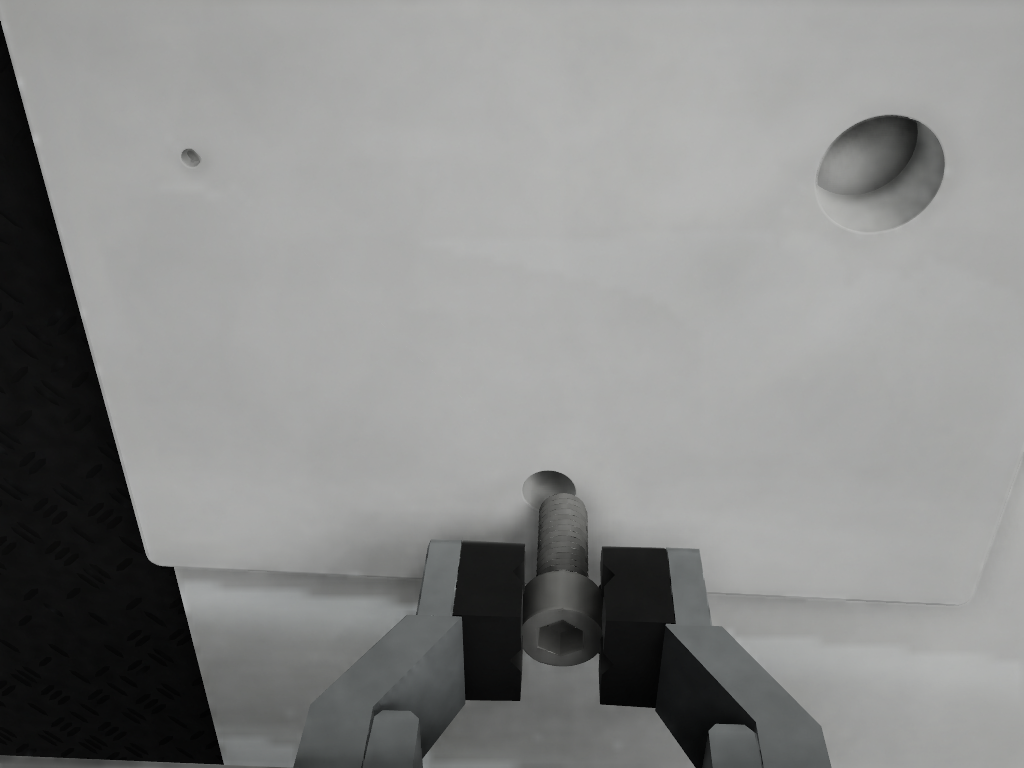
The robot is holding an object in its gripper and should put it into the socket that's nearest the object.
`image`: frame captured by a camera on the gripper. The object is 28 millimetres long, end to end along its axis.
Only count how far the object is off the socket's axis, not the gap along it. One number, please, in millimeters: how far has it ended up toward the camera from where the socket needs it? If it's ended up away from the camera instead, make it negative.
-3 mm

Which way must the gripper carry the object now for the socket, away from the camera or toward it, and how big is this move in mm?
Toward the camera, 3 mm.

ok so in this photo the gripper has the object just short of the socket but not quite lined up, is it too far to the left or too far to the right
too far to the right
